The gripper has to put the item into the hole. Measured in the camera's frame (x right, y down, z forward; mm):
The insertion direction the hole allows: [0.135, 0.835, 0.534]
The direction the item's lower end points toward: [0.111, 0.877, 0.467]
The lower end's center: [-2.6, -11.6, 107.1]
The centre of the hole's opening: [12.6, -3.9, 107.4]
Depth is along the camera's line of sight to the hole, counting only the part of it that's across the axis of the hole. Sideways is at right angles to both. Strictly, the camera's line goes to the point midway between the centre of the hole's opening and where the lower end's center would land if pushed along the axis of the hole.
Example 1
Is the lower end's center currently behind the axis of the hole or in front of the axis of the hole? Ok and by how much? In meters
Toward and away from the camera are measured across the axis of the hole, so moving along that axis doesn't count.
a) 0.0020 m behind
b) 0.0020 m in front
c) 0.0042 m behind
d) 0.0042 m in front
c

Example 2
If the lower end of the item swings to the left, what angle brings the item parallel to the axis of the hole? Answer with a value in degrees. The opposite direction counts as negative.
-1

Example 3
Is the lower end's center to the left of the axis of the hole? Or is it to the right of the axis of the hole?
Left

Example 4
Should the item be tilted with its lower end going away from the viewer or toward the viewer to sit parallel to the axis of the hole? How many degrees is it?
5° away
